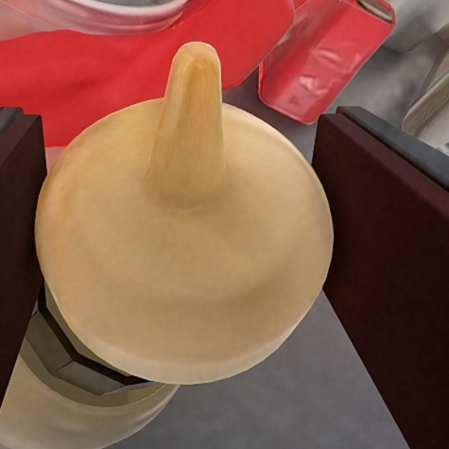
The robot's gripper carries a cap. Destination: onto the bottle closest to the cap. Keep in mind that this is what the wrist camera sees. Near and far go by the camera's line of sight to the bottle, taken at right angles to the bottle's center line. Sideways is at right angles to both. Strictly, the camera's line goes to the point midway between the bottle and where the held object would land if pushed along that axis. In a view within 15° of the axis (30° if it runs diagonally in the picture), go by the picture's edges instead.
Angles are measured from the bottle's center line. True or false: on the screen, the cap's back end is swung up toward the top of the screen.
True

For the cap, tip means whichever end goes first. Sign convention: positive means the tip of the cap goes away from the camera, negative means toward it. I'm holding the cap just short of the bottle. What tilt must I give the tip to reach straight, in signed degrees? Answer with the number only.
-18

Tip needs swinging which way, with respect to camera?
Toward the camera.

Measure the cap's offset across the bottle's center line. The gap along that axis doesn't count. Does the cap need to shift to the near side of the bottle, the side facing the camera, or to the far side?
near

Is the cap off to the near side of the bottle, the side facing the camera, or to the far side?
far
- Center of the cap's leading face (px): [178, 249]
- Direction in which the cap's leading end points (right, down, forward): [0.01, 0.55, 0.83]
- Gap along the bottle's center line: 11.2 mm
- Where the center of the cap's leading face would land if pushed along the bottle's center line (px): [149, 271]
